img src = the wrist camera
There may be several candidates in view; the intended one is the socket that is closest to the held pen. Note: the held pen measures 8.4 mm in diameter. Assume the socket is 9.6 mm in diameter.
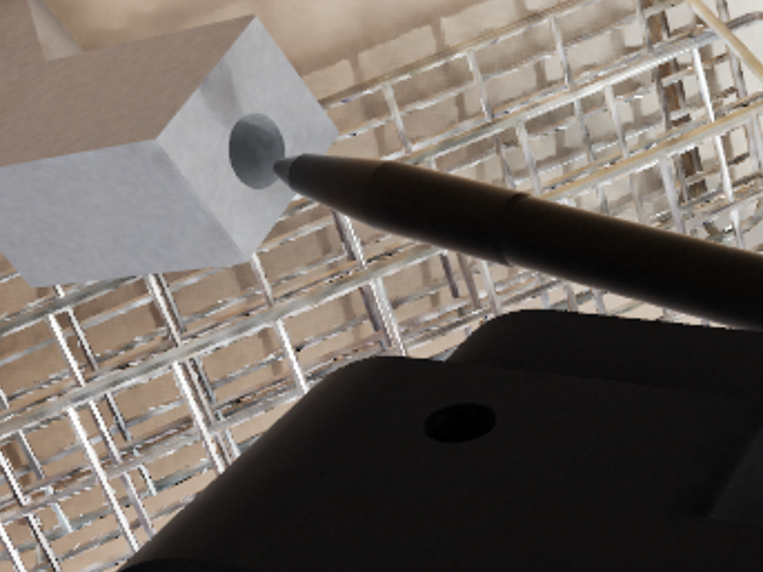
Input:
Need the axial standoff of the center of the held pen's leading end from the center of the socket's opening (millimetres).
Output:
4.1 mm
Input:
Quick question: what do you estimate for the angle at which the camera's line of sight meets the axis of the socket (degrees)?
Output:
43 deg
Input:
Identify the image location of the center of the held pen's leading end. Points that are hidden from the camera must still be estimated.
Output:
(277, 167)
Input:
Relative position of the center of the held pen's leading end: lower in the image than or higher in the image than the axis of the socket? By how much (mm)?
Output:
Lower, 2.4 mm
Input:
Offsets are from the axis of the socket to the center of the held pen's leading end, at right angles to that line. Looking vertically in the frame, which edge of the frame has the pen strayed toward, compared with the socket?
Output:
The bottom edge
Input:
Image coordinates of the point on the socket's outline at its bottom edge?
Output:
(262, 189)
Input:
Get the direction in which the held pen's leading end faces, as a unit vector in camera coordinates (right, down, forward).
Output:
[-0.76, -0.09, 0.64]
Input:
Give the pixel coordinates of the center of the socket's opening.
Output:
(257, 150)
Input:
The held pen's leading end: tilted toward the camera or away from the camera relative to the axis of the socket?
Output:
Away
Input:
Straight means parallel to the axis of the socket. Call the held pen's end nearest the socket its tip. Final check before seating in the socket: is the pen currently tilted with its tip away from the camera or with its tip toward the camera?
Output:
It is tilted with its tip 5° away from the camera.
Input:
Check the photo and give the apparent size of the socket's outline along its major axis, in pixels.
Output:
77 px
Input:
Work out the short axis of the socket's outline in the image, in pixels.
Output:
56 px
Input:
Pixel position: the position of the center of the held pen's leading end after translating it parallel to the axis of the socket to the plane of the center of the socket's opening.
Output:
(254, 170)
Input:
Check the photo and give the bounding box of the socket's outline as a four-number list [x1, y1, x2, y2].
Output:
[228, 112, 285, 189]
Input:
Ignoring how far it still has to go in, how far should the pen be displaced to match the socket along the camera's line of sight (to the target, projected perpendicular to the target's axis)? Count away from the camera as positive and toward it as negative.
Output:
+0.9 mm
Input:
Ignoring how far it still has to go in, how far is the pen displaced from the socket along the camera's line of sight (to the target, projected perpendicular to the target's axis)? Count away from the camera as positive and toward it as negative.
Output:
-0.9 mm
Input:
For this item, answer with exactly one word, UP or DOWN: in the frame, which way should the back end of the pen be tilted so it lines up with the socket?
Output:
UP
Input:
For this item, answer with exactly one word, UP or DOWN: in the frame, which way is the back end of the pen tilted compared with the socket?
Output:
DOWN
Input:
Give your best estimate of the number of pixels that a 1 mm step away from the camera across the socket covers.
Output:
5.9
